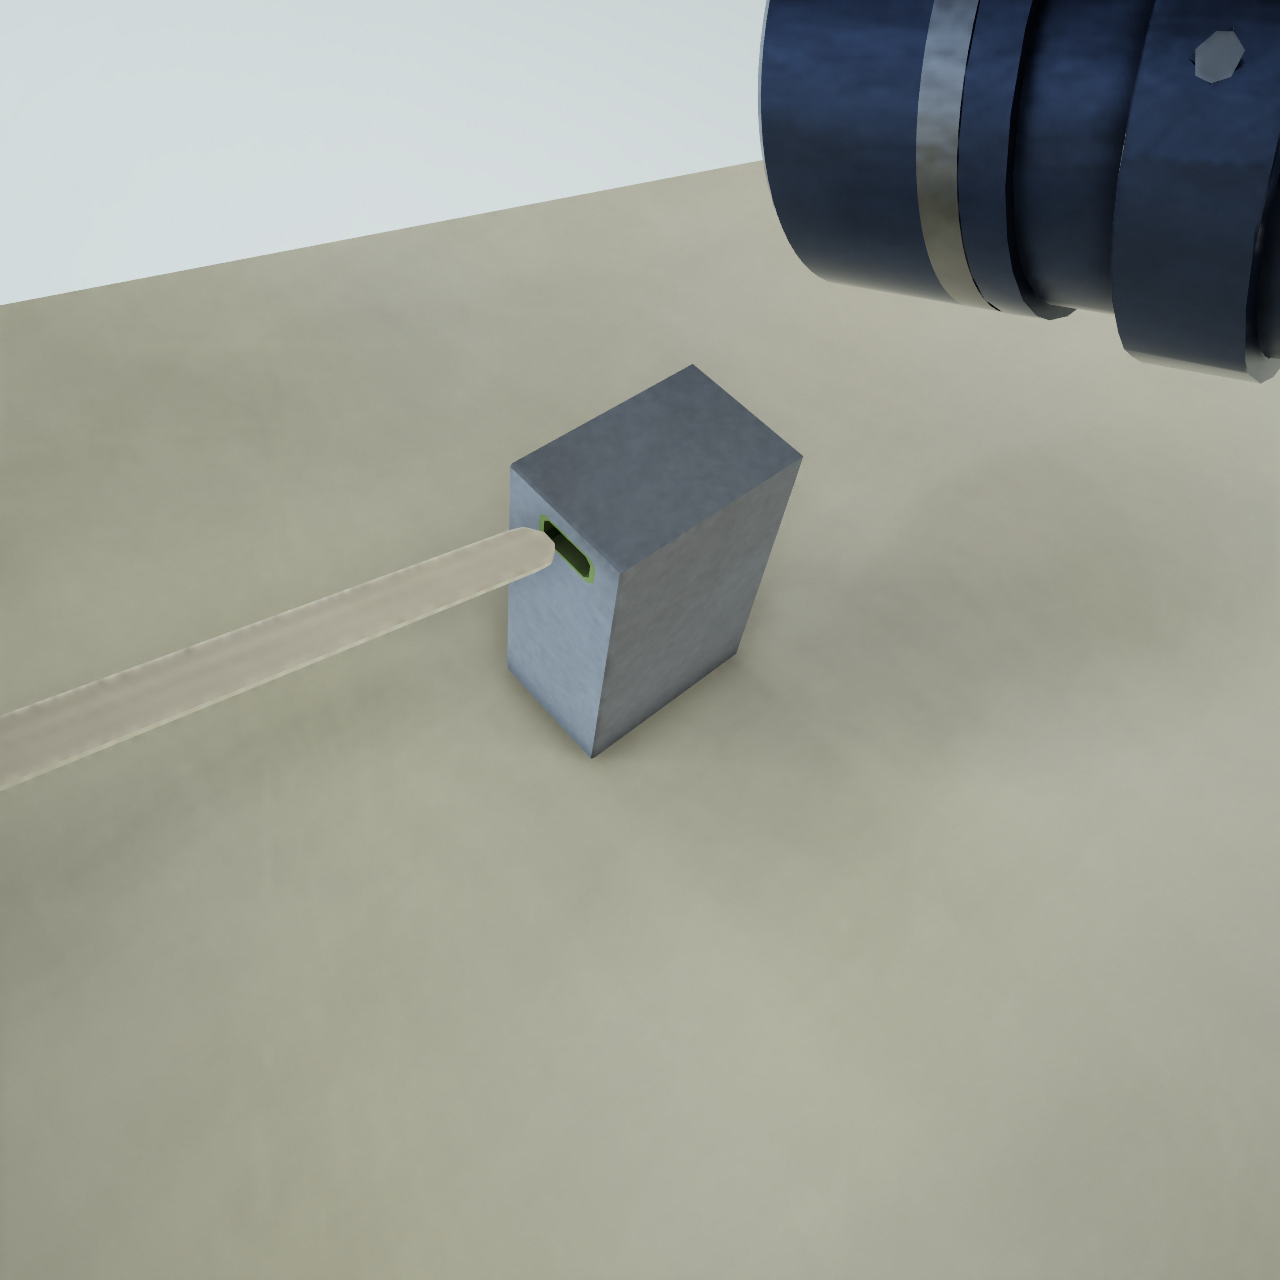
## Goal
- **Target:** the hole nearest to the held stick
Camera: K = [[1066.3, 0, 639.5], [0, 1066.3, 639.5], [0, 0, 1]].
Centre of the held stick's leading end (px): (547, 541)
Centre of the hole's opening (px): (566, 549)
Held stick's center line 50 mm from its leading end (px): (200, 675)
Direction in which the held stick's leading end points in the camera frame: [0.67, -0.34, 0.66]
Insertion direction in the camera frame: [0.74, -0.51, 0.44]
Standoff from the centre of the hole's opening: 4.3 mm
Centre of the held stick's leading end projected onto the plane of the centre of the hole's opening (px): (572, 526)
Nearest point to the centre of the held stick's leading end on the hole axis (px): (542, 563)

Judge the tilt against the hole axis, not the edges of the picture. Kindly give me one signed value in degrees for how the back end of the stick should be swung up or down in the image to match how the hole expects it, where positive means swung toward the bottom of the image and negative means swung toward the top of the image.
+8°

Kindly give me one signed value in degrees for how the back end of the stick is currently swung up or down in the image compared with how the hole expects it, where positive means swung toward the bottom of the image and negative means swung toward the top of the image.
-8°

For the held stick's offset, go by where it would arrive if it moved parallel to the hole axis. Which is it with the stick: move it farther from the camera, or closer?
Move it farther from the camera, 5.3 mm.

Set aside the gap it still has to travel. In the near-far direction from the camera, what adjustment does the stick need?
Move it farther from the camera.

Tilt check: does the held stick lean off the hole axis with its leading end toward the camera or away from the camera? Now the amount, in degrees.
Away, 15°
